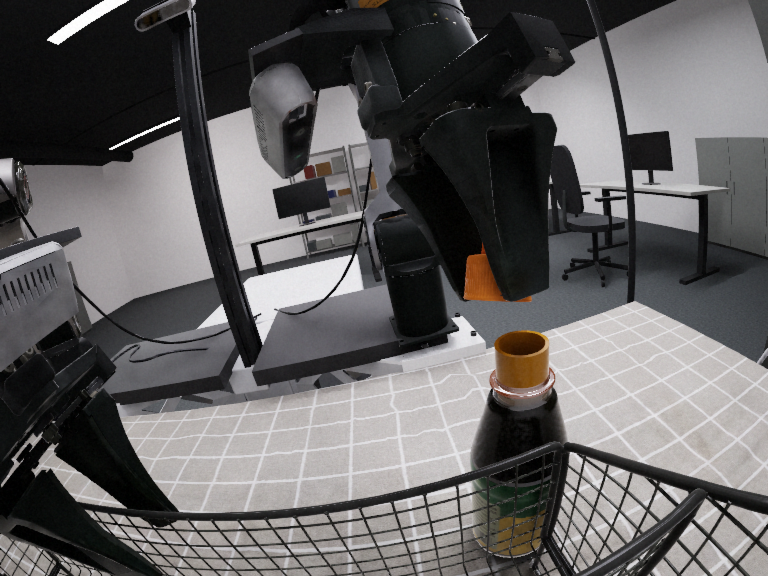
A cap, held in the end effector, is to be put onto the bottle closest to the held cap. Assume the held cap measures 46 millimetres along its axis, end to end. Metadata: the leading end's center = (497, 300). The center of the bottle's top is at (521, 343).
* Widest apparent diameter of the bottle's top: 55 px
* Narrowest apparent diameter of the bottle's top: 27 px
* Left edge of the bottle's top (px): (494, 344)
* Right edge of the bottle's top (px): (549, 341)
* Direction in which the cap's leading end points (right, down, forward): [-0.04, 1.00, 0.00]
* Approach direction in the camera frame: [0.19, 0.94, 0.29]
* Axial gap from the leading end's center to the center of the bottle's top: 16.7 mm
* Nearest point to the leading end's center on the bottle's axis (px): (520, 308)
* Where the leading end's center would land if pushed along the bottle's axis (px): (499, 332)
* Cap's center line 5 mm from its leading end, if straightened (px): (496, 290)

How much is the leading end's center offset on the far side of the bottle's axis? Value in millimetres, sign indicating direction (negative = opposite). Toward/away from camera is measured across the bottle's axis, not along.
11.3

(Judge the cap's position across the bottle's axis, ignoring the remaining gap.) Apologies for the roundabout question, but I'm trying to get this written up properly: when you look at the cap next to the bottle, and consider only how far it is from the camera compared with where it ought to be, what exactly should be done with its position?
Move it closer to the camera

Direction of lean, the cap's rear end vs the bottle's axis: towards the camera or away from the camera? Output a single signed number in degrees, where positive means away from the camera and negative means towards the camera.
20

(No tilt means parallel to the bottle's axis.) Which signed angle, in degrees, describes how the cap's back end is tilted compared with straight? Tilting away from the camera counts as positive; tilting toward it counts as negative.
+20°

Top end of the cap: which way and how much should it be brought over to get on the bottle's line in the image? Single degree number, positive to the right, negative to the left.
-7°

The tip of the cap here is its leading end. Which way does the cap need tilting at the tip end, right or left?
Right
